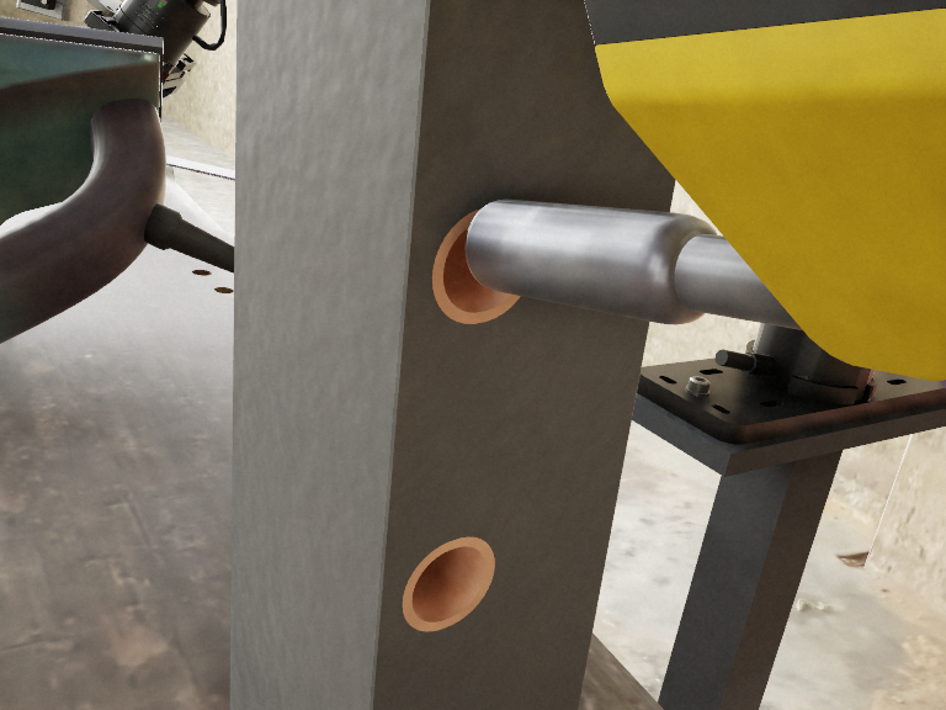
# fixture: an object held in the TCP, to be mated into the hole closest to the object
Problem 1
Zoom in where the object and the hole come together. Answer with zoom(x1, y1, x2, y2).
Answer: zoom(410, 120, 810, 520)
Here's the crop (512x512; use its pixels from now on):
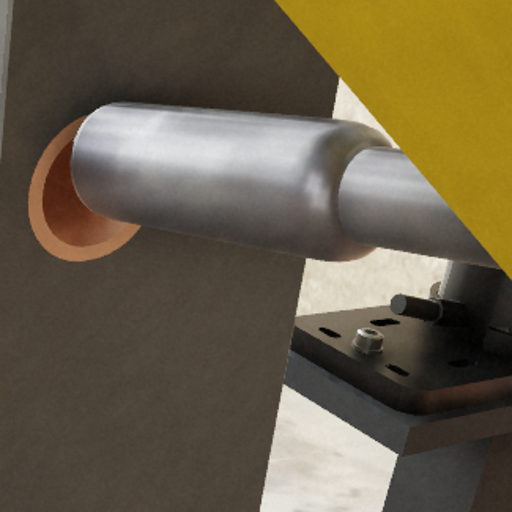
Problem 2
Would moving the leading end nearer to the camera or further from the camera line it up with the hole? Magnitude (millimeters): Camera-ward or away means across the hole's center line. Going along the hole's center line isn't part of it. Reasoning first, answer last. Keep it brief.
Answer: Leading end at (113, 160), hole at (96, 187)
Gap along the axis ≈ 2.2 mm
Pushed straight in, it lands at (102, 154)
Its miss has a component of 10.3 px nearer to the camera
Scale that way ≈ 6.24 px/mm
Offset = 10.3 / 6.24 = 1.7 mm
Final answer: Further, 1.7 mm
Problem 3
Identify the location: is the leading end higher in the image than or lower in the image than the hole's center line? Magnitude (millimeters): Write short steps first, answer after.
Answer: Leading end at (113, 160), hole at (96, 187)
Gap along the axis ≈ 2.2 mm
Pushed straight in, it lands at (102, 154)
Its miss has a component of 31.2 px toward the top of the picture
Scale that way ≈ 8.35 px/mm
Offset = 31.2 / 8.35 = 3.7 mm
Final answer: Higher, 3.7 mm
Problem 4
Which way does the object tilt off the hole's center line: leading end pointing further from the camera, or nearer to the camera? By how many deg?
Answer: Further, 4 deg
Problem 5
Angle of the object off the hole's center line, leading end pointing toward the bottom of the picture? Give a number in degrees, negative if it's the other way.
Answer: +12
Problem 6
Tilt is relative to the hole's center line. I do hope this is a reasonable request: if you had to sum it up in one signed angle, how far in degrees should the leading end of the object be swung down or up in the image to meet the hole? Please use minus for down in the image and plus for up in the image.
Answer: +12°
